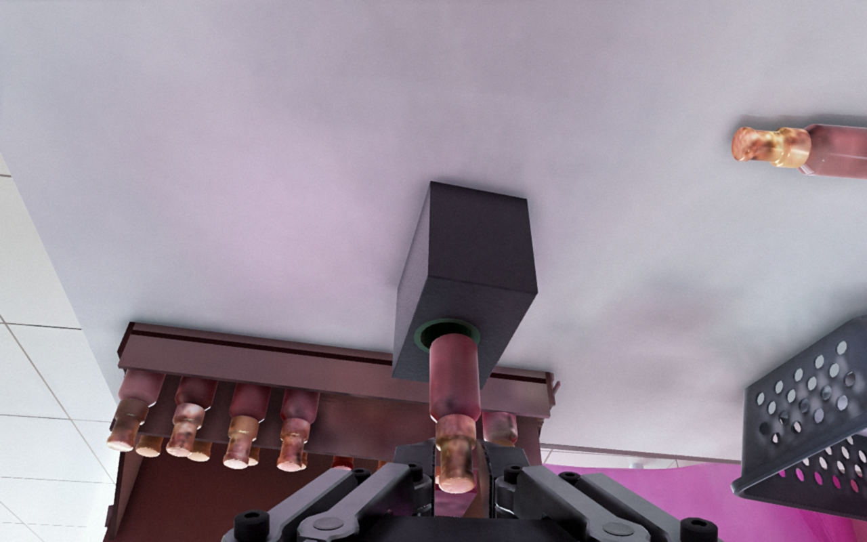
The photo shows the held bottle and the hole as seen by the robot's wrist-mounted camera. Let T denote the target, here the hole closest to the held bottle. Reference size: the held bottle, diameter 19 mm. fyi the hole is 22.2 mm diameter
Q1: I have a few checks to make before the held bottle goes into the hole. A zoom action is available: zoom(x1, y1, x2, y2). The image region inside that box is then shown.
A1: zoom(360, 250, 620, 510)
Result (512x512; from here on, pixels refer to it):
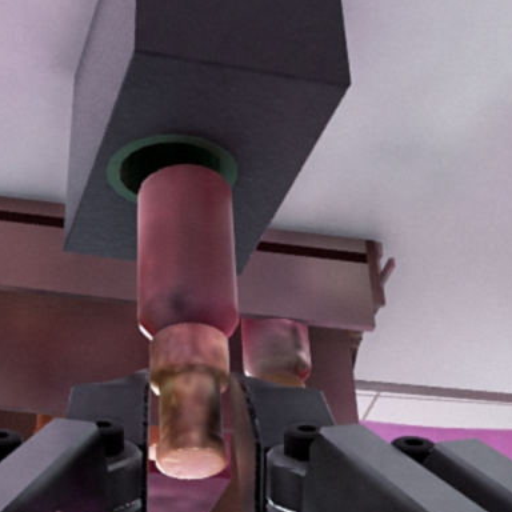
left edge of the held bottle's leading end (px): (138, 188)
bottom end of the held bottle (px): (184, 187)
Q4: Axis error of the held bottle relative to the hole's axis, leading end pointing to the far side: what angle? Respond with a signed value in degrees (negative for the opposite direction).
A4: 1
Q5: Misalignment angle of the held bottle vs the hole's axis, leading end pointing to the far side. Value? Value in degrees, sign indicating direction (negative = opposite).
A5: 1
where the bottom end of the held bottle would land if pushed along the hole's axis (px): (184, 162)
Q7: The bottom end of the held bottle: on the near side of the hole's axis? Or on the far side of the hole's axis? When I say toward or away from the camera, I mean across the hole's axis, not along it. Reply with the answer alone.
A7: near side
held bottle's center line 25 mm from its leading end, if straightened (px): (185, 297)
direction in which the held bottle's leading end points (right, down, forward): [-0.01, -0.74, 0.67]
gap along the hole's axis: 6 mm
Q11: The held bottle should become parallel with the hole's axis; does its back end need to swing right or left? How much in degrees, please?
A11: 1 deg left
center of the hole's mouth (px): (172, 173)
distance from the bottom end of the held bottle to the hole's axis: 5 mm
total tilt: 2 deg
